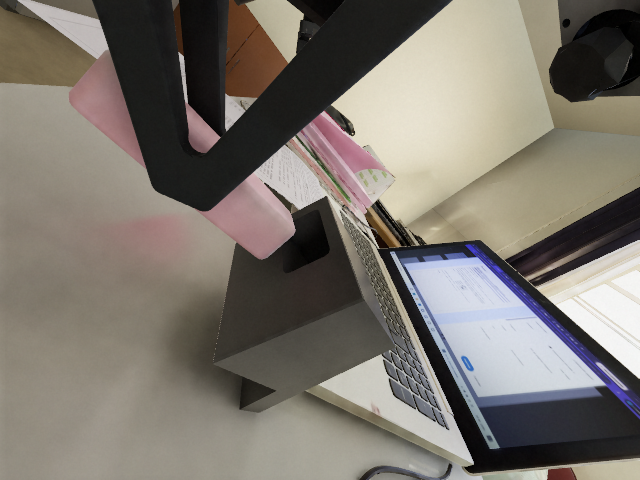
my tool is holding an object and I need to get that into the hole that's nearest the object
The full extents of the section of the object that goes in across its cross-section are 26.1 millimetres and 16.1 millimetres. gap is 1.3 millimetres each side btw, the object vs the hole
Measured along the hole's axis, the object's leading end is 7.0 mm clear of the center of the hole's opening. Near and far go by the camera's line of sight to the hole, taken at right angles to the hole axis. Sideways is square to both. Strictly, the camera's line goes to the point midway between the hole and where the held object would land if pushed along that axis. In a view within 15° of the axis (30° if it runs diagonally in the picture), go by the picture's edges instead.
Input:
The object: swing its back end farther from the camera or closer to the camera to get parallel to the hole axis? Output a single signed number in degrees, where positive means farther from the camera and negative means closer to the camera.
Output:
-13

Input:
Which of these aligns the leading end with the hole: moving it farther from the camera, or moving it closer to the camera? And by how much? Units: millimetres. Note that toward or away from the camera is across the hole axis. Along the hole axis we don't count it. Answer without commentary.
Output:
0 mm

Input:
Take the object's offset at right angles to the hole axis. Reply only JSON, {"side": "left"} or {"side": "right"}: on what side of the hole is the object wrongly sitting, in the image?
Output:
{"side": "left"}

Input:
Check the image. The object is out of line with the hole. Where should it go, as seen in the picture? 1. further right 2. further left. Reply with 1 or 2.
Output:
1

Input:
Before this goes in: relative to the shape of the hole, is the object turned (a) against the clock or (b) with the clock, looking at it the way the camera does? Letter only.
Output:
a

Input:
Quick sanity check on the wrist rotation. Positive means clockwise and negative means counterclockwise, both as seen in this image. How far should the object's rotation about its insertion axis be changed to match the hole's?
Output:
11°

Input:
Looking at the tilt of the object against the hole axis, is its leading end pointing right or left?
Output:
right

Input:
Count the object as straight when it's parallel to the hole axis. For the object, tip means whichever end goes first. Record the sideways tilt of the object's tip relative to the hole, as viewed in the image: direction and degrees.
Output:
Right, 7°

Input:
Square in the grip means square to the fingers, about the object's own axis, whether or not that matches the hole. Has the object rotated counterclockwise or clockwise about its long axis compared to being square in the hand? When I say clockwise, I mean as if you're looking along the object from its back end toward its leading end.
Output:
counterclockwise

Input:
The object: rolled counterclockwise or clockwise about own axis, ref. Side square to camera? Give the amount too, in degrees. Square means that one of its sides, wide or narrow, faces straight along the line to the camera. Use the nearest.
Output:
15 degrees clockwise
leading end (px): (279, 237)
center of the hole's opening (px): (302, 238)
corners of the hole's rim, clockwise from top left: (281, 227), (318, 207), (331, 253), (283, 275)
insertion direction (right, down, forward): [0.44, 0.64, 0.63]
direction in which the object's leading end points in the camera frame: [0.62, 0.65, 0.44]
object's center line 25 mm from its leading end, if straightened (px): (234, 183)
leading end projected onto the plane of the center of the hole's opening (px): (289, 249)
